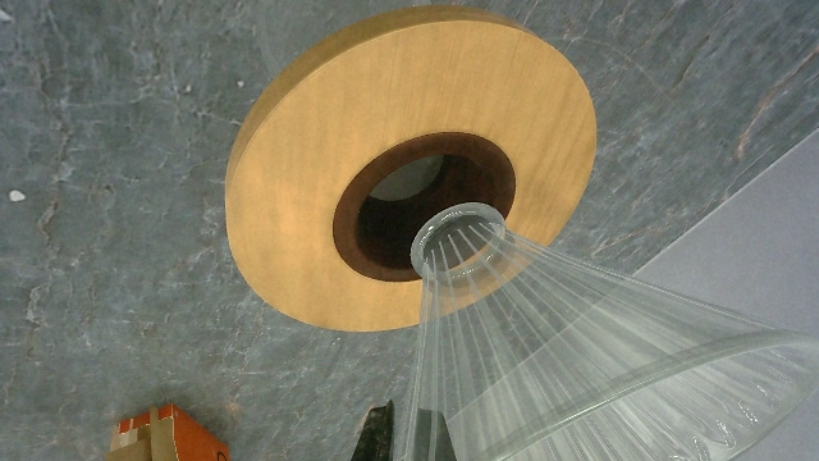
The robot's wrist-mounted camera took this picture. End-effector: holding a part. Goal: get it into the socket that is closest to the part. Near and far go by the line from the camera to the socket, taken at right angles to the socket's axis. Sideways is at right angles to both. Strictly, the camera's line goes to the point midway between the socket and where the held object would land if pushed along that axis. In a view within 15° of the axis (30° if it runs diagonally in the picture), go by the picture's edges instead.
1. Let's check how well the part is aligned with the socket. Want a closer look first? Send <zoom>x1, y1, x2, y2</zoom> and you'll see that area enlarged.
<zoom>180, 1, 640, 461</zoom>
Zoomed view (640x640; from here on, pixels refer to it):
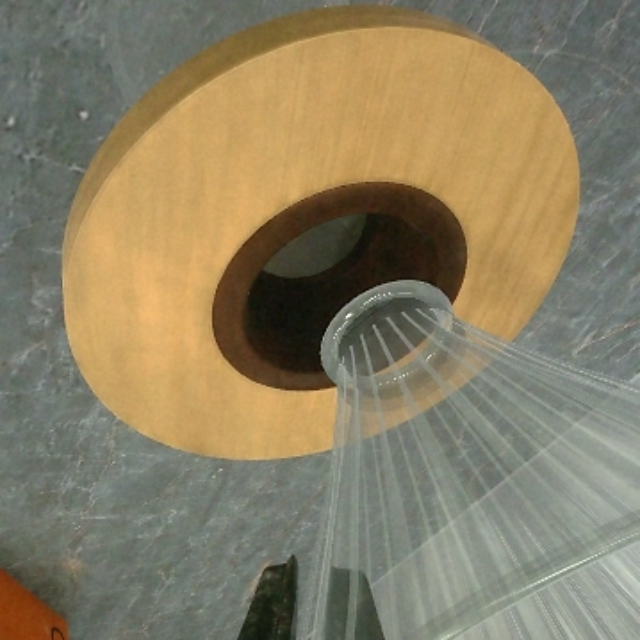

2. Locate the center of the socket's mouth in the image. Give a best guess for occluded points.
(345, 300)

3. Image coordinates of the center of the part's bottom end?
(386, 335)

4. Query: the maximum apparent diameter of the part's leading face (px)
141

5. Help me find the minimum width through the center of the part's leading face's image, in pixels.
94

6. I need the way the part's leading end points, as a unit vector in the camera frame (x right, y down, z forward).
[-0.30, -0.62, 0.72]

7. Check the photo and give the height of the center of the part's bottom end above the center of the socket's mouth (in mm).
5

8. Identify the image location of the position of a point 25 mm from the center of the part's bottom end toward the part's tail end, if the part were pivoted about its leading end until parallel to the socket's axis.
(431, 416)

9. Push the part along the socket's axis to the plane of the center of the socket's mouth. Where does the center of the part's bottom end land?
(378, 321)

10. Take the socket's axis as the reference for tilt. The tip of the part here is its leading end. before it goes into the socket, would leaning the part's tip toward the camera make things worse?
no

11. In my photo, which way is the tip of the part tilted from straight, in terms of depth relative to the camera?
Away from the camera

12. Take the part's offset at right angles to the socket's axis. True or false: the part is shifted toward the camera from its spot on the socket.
False

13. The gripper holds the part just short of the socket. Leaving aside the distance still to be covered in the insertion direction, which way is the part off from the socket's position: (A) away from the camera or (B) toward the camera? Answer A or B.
A
